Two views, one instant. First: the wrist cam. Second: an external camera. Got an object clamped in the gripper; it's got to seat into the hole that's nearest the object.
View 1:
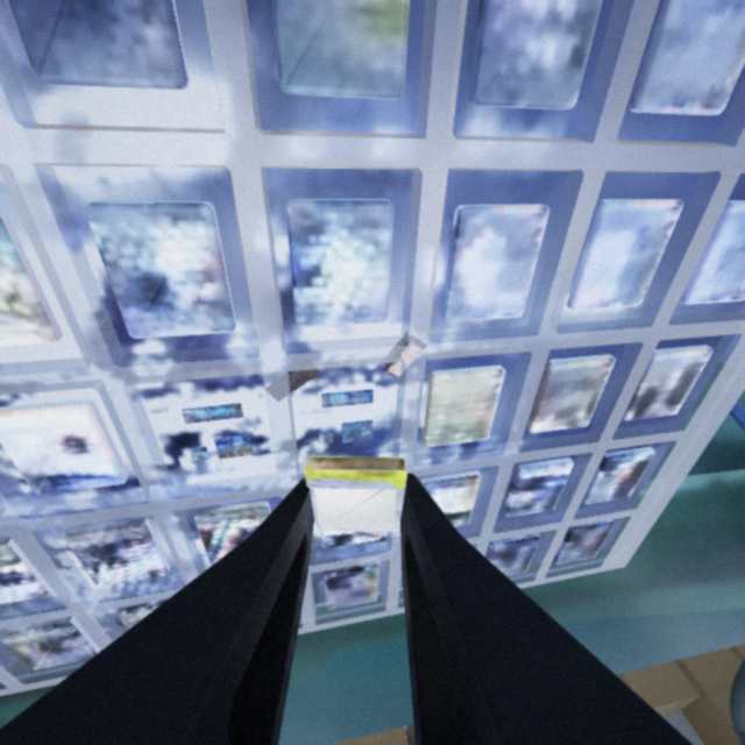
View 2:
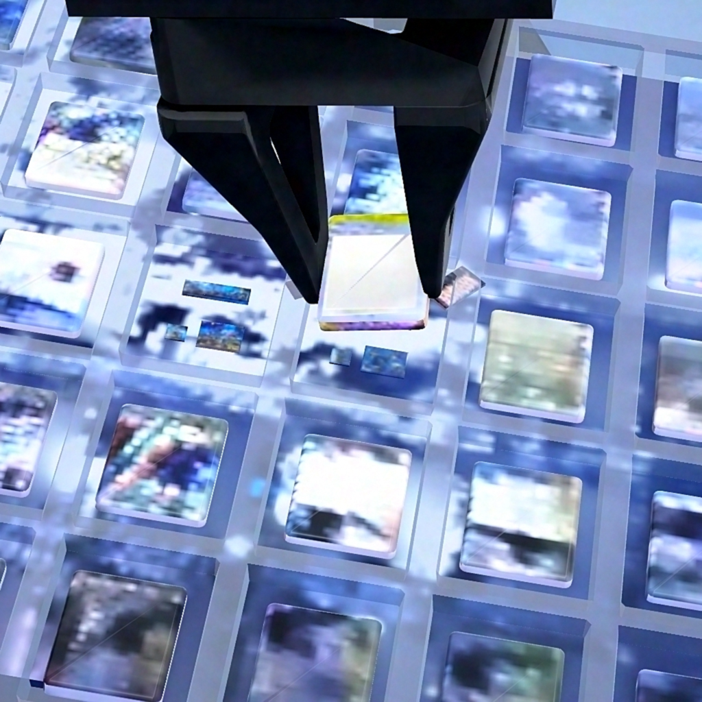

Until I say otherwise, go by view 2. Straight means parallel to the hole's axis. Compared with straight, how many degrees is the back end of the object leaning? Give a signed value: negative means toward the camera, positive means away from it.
-9°

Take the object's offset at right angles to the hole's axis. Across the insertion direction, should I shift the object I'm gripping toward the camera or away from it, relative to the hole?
I should shift it away from the camera.

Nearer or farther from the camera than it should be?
nearer

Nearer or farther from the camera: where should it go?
farther

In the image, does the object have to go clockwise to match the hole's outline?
Yes.

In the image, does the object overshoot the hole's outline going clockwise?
No.

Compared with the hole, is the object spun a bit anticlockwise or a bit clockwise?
anticlockwise

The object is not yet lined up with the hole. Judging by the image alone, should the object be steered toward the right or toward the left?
Toward the right

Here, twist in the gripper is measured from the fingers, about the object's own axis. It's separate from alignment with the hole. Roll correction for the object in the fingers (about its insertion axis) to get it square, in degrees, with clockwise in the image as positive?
3°

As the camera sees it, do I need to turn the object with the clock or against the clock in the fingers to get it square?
with

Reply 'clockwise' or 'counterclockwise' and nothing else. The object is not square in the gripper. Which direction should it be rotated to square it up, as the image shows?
clockwise

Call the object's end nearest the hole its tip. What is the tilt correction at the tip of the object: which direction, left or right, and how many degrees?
Left, 13°
